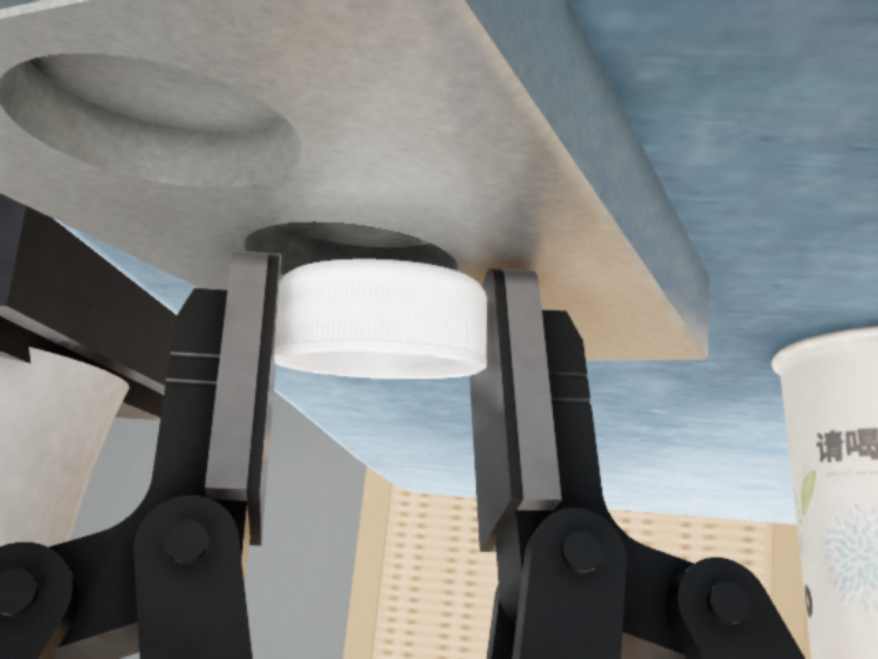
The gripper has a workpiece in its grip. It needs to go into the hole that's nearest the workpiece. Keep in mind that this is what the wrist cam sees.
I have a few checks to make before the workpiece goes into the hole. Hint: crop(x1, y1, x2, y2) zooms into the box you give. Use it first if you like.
crop(150, 80, 670, 600)
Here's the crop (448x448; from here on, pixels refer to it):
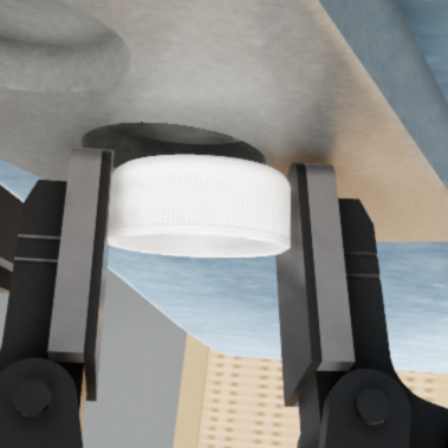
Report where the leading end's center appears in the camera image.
[201, 172]
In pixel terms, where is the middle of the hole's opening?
[174, 155]
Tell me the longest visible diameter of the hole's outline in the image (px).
185 px
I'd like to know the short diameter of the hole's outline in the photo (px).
56 px
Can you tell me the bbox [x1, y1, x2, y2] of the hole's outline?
[81, 122, 265, 182]
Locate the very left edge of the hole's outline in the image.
[81, 144]
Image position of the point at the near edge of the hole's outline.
[175, 124]
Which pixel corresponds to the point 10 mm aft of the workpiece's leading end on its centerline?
[198, 228]
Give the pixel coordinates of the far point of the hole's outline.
[172, 180]
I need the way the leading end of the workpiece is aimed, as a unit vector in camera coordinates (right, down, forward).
[0.03, -0.99, 0.17]
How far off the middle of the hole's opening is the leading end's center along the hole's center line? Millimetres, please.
3.3 mm
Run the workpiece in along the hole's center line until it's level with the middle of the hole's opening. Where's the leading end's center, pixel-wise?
[203, 154]
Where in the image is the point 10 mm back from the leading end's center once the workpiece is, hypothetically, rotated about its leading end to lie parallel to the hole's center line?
[195, 227]
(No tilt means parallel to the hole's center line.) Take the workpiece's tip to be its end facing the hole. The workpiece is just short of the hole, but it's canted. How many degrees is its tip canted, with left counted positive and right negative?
+3.5°
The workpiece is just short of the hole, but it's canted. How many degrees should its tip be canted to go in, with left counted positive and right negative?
-3.5°
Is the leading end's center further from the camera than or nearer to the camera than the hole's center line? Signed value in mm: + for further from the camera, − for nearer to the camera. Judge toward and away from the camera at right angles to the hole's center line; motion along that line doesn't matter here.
-2.3
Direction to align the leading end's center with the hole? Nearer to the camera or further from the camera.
further
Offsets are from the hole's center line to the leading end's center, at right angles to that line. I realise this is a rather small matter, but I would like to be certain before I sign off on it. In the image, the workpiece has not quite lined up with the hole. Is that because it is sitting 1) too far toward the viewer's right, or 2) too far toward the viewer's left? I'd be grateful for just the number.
1
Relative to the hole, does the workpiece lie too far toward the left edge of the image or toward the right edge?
It lies too far toward the right edge.
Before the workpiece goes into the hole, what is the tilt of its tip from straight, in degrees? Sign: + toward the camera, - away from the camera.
+4.1°
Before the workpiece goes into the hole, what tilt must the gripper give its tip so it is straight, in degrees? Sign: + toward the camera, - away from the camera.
-4.1°
